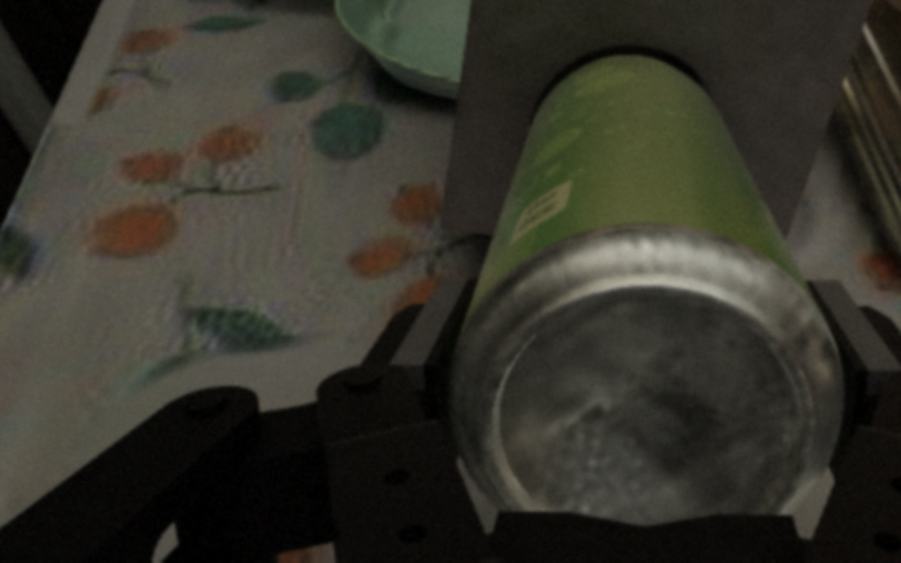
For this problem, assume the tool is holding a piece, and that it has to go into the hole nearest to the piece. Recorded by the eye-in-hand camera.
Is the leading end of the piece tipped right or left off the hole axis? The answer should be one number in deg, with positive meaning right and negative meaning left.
+3.9
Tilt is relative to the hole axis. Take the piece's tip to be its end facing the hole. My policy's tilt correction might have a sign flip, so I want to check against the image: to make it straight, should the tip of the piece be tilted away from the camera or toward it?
The tip should be tilted toward the camera.
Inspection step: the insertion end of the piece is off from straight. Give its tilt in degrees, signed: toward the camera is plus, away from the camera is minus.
-10.9°
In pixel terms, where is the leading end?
(626, 145)
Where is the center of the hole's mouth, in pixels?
(625, 137)
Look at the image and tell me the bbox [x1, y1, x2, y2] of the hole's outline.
[529, 45, 719, 220]
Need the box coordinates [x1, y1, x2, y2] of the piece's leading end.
[536, 54, 717, 229]
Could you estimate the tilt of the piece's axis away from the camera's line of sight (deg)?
15.9 degrees
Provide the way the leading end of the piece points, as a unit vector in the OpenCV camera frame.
[0.02, -0.32, 0.95]
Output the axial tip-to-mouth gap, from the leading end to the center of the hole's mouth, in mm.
5.7 mm
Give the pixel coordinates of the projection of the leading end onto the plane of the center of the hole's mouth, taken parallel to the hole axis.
(624, 137)
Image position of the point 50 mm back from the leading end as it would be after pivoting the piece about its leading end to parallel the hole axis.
(651, 230)
